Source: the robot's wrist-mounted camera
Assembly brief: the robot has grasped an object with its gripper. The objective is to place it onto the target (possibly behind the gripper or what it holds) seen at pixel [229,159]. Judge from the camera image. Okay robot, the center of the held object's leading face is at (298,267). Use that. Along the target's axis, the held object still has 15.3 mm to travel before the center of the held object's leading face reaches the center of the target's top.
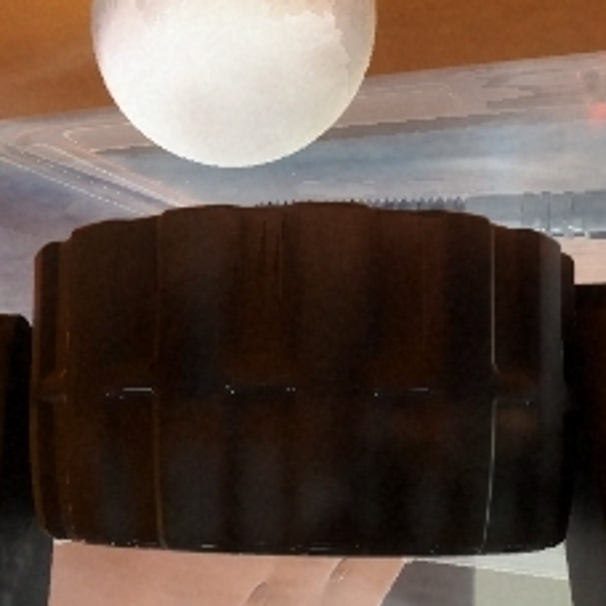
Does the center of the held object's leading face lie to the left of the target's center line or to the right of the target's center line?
Right
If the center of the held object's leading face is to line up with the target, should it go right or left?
Left
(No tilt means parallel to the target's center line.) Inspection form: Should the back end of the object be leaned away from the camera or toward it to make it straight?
The back end should be leaned 2.5° away from the camera.
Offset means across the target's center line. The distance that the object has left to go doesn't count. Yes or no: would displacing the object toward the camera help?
No
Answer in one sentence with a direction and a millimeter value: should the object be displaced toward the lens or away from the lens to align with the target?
It should be displaced 9.0 mm away from the lens.
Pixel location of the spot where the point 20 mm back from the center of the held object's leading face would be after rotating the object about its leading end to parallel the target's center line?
(295,437)
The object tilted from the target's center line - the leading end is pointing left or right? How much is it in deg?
0.3 degrees left
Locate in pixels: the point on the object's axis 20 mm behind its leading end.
(297,437)
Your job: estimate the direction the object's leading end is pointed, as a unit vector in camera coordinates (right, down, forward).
[0.02, -0.99, 0.13]
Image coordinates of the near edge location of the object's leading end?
(312,194)
